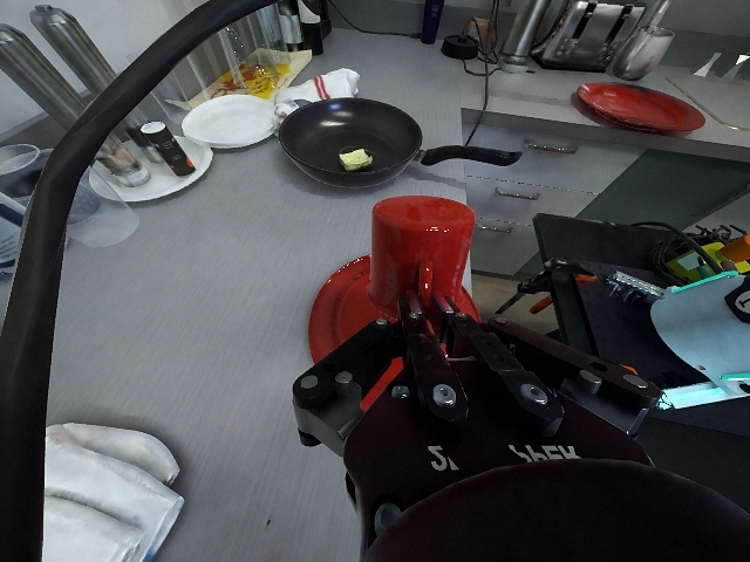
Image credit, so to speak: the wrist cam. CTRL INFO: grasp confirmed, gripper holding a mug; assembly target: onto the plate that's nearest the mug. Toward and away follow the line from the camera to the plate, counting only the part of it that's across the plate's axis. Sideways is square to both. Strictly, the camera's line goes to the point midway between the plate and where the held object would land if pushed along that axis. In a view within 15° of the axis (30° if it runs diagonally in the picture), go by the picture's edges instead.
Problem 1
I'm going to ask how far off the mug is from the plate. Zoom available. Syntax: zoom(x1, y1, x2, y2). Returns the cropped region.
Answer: zoom(270, 170, 560, 460)
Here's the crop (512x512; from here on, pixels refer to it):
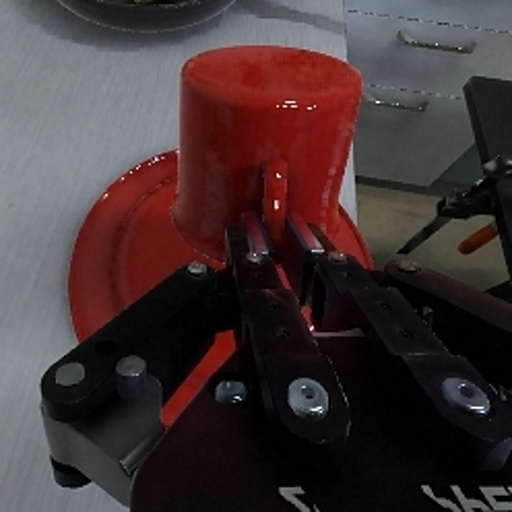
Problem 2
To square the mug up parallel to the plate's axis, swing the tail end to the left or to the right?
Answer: right
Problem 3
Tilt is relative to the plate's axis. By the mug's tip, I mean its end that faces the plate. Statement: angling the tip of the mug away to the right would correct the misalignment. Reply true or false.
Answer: false
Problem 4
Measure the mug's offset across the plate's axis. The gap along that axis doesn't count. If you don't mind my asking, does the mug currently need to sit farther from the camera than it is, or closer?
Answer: farther
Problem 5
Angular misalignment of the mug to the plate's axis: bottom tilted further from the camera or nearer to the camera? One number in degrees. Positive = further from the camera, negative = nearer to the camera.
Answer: -22.7
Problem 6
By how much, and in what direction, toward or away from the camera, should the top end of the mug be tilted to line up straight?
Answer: 22.7° toward the camera
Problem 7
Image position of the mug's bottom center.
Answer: (252, 212)
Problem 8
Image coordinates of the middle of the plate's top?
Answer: (226, 259)
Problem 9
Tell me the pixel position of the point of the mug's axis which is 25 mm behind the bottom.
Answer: (257, 174)
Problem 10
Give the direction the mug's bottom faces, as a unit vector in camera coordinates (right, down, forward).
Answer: [0.00, 0.82, 0.57]
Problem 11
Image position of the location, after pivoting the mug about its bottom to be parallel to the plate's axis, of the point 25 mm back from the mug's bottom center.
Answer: (262, 189)
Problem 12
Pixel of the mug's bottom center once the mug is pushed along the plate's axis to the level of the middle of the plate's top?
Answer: (227, 275)
